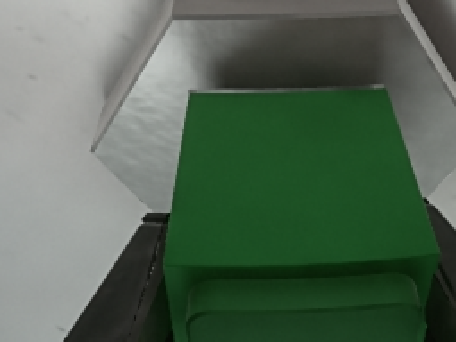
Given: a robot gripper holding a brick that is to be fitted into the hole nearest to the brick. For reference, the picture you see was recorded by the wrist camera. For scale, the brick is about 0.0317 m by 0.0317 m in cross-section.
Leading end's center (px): [288, 167]
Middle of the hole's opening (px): [287, 156]
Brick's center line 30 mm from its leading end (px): [298, 298]
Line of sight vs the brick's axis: 39°
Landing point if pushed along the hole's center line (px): [287, 138]
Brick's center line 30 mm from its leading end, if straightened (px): [295, 314]
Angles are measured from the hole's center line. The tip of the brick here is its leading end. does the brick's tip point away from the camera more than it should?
yes
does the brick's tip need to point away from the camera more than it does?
no
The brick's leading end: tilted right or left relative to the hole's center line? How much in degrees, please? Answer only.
Left, 1°
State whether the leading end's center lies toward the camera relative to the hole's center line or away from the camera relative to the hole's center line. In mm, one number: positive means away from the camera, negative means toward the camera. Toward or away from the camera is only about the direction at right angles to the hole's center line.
-4.6
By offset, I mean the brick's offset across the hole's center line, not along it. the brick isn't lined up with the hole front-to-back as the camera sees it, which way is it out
forward, toward the camera
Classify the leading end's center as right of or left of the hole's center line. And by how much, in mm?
Right, 0.2 mm
